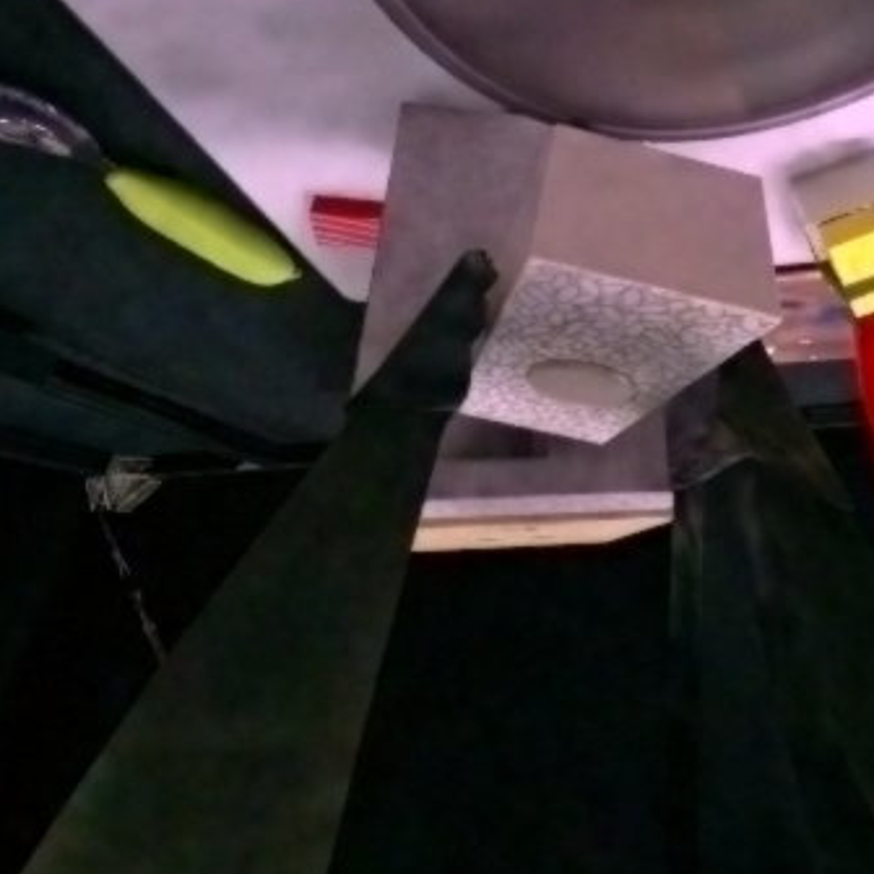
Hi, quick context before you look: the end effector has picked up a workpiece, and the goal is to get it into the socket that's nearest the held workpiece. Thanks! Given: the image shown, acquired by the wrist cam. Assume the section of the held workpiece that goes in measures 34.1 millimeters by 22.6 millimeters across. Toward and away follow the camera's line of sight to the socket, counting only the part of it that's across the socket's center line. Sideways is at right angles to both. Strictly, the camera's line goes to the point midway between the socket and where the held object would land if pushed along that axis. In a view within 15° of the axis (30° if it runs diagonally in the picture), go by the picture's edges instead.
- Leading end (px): [536, 375]
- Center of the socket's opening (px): [471, 402]
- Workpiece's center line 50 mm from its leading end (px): [600, 278]
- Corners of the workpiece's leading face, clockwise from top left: [475, 312], [610, 344], [602, 445], [450, 412]
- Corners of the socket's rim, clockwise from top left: [400, 348], [544, 352], [548, 458], [385, 461]
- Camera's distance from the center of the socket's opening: 13.6 cm
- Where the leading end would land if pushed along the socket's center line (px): [530, 385]
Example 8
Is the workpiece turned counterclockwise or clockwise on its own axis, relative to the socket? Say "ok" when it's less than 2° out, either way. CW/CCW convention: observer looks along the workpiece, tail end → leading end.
Clockwise
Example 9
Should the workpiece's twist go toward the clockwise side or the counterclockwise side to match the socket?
counterclockwise
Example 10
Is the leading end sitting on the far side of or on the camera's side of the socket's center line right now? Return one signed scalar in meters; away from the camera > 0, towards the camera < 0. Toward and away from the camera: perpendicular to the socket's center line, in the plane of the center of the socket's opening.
+0.0101
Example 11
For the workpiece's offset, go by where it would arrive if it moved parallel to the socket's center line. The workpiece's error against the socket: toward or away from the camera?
Away
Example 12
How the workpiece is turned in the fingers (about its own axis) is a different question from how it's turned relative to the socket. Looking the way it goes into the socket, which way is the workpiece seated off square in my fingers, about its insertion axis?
Clockwise
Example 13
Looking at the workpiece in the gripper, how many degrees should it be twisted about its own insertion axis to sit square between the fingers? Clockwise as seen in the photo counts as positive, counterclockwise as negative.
-3°
